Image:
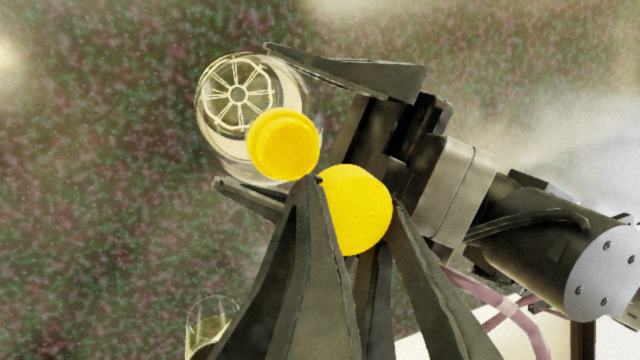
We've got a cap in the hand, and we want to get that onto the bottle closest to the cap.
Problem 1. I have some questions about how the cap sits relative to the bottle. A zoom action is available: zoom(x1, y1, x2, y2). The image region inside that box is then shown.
zoom(210, 80, 420, 290)
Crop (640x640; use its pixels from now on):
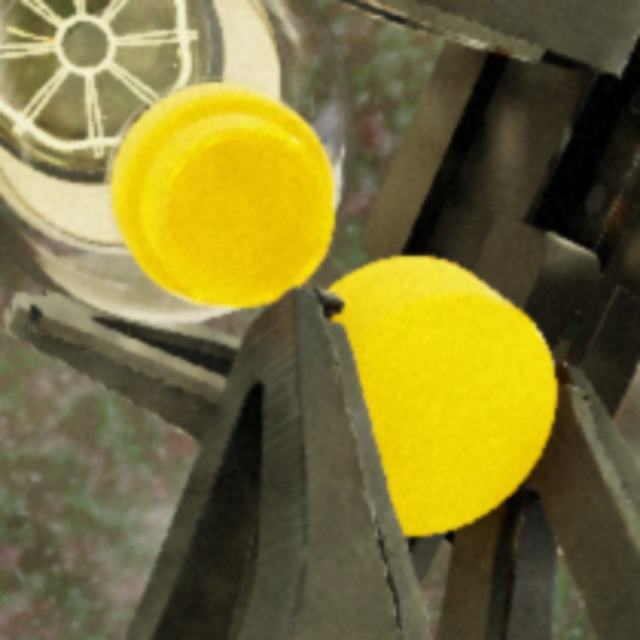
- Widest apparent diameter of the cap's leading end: 252 px
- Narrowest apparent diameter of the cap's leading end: 210 px
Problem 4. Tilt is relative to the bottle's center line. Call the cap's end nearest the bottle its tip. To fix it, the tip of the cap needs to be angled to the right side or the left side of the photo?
It needs to be angled to the right side.
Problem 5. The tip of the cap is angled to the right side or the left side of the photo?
It is angled to the left side.
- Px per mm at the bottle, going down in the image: 7.3
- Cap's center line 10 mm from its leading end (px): (432,411)
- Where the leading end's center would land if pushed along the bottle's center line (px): (324,300)
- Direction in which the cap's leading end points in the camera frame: [-0.35, -0.34, 0.88]
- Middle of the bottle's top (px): (246,219)
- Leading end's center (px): (396,375)
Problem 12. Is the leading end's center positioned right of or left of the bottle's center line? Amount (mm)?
Right, 11 mm
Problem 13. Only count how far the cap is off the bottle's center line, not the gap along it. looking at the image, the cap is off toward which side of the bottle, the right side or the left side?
the right side
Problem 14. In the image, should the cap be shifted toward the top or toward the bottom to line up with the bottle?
Toward the top
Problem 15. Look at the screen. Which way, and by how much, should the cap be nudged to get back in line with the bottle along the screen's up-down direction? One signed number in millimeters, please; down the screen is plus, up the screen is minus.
-12 mm
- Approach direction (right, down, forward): [-0.27, -0.28, 0.92]
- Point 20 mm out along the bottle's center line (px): (280,255)
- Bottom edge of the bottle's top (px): (248,309)
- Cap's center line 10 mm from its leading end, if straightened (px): (425,406)
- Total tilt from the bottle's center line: 6.1 degrees
